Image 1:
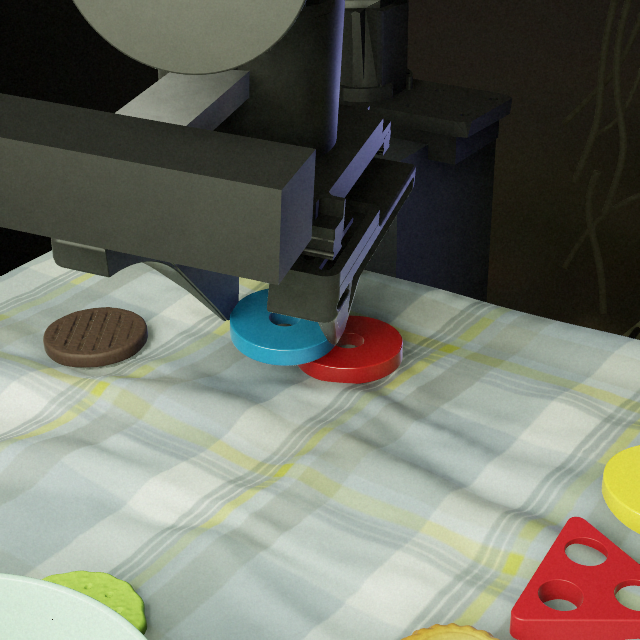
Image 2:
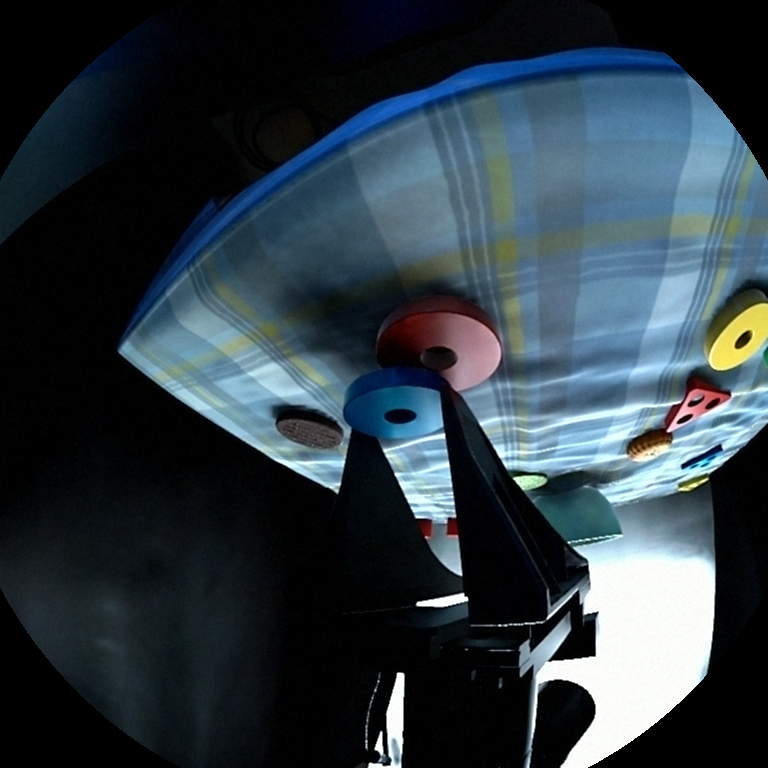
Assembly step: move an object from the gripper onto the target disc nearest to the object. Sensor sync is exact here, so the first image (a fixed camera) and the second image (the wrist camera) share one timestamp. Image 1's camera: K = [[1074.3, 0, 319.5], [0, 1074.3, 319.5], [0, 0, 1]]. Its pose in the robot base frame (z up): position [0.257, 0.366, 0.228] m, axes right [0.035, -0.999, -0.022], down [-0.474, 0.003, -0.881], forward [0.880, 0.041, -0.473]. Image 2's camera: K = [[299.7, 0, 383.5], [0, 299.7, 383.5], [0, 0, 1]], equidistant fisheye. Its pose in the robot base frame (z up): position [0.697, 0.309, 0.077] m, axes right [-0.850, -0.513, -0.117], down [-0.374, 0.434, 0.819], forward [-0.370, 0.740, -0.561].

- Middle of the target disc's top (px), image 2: (438, 358)
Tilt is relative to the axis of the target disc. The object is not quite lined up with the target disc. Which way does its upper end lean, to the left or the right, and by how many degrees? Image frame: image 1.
To the right, 3°
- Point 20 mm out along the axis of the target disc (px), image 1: (348, 297)
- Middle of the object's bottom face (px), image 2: (398, 399)
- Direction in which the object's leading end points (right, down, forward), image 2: [-0.02, -0.83, 0.55]
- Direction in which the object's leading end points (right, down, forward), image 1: [-0.03, 0.81, 0.58]
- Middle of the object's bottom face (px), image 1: (284, 333)
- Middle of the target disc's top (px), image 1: (348, 340)
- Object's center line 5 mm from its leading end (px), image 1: (284, 323)
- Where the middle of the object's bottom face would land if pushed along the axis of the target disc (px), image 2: (399, 391)
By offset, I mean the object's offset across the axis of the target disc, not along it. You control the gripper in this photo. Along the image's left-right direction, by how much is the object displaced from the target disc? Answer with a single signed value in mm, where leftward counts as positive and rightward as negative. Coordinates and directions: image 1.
+26 mm
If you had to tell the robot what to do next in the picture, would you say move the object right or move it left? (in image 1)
I'd say move it right.
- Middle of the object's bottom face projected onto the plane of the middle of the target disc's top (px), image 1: (284, 341)
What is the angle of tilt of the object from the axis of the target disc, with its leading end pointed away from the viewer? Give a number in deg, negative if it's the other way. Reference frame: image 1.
7
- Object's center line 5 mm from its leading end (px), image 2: (399, 409)
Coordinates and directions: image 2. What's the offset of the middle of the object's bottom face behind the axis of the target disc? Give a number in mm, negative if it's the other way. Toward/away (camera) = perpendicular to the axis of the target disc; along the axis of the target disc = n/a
22
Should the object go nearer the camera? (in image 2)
Yes
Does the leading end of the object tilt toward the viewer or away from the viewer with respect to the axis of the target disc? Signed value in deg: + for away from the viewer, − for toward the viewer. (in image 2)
-1
